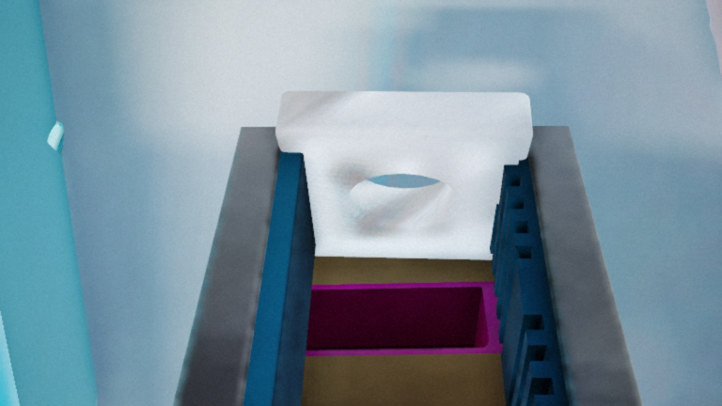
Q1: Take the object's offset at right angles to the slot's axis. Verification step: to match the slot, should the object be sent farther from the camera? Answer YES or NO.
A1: NO
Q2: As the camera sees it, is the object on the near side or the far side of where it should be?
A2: the far side
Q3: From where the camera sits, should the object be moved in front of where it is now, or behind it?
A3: in front
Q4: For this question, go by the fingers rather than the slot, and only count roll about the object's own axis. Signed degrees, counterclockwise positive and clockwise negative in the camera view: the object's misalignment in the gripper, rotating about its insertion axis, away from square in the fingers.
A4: -1.5°
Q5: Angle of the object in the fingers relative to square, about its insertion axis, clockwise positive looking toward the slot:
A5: +1.5°
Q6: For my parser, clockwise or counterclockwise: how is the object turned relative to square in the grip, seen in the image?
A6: clockwise
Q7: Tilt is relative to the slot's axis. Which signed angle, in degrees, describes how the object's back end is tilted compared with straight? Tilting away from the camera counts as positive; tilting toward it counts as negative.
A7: -6.4°
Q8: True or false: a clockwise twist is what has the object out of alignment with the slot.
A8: True
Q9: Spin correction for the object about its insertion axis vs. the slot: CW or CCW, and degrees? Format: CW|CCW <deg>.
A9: CCW 3.4
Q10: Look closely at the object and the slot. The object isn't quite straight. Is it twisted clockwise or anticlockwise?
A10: clockwise
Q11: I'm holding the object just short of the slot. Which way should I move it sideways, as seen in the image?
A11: Left.
